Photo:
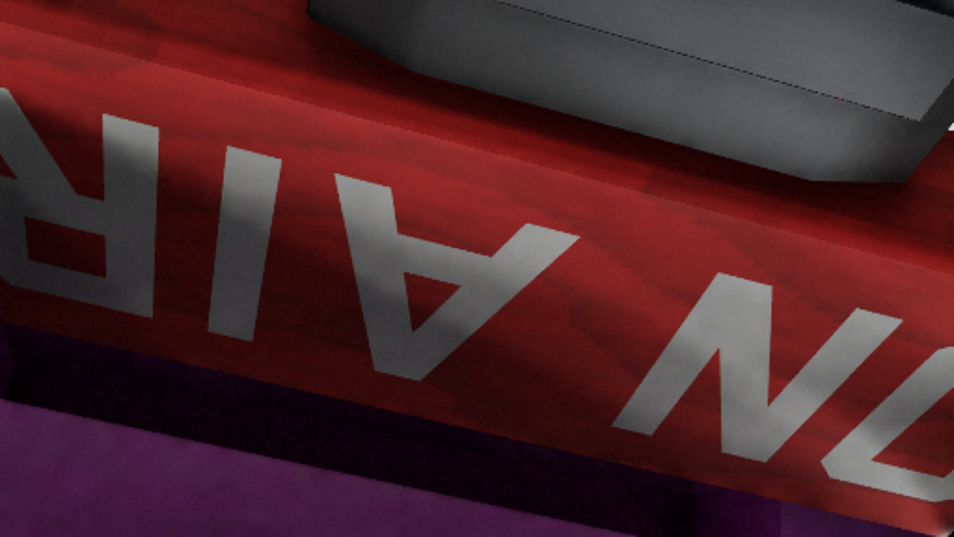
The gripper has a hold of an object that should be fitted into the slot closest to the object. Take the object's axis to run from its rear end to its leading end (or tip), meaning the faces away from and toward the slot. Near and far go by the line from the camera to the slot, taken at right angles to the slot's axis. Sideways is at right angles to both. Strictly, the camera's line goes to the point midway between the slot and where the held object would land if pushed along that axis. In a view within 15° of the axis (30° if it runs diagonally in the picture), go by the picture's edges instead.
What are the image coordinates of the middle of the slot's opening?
(387, 410)
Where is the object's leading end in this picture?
(484, 369)
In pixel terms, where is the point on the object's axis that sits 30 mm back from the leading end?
(631, 62)
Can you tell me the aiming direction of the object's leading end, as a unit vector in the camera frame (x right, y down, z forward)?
[-0.25, 0.61, 0.75]
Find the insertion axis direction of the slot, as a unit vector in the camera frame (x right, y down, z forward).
[-0.22, 0.46, 0.86]
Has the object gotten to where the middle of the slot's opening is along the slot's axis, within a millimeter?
no
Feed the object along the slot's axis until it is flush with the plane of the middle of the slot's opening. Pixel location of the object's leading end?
(440, 442)
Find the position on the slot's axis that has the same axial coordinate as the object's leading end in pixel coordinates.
(421, 331)
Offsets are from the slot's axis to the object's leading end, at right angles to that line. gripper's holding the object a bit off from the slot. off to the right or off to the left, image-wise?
to the right
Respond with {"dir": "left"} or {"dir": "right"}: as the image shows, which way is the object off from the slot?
{"dir": "right"}
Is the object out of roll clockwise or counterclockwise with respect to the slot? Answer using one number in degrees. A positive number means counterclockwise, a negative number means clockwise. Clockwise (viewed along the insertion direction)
-0.2
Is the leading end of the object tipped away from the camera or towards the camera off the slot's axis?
towards
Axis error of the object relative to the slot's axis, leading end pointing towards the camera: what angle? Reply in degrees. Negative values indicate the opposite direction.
10.4
